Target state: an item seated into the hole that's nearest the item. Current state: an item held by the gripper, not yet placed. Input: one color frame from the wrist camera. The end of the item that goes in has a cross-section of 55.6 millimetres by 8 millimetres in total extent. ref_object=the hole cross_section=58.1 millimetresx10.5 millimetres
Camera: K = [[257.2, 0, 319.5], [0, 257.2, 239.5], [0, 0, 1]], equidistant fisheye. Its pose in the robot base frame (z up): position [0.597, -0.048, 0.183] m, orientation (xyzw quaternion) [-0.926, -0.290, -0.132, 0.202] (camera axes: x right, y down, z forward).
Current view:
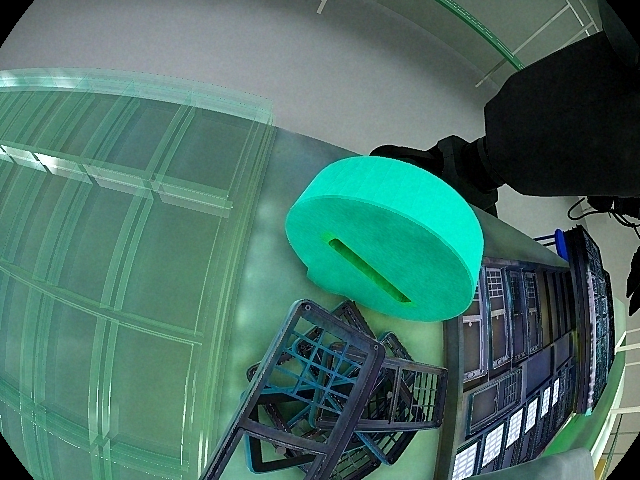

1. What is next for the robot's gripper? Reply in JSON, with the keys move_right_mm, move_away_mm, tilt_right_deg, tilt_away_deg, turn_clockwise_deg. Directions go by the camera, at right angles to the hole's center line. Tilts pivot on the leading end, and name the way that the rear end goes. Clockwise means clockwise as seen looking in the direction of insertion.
{"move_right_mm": 0.2, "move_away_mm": 5.2, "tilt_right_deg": -5, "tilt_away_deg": 1, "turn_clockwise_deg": -1}
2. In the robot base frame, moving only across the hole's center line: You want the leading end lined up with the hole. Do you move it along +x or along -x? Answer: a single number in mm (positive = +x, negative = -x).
+2.2
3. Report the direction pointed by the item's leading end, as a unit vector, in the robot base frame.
[-0.07, 1.00, -0.05]
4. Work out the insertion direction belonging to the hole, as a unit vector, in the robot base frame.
[0.00, 1.00, 0.00]
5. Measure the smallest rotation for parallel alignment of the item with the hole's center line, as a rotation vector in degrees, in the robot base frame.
[3, 0, -4]
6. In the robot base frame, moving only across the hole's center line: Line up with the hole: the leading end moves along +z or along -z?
-z
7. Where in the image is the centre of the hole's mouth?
(372, 274)
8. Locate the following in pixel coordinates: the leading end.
(346, 323)
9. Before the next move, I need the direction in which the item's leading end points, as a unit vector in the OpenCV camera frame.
[0.41, -0.77, 0.48]
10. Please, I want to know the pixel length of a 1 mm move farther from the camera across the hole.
0.8
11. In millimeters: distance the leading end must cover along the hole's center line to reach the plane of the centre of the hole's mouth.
31.4 mm
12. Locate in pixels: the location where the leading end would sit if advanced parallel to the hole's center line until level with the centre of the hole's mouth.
(373, 270)
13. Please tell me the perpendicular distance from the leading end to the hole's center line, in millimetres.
5.2
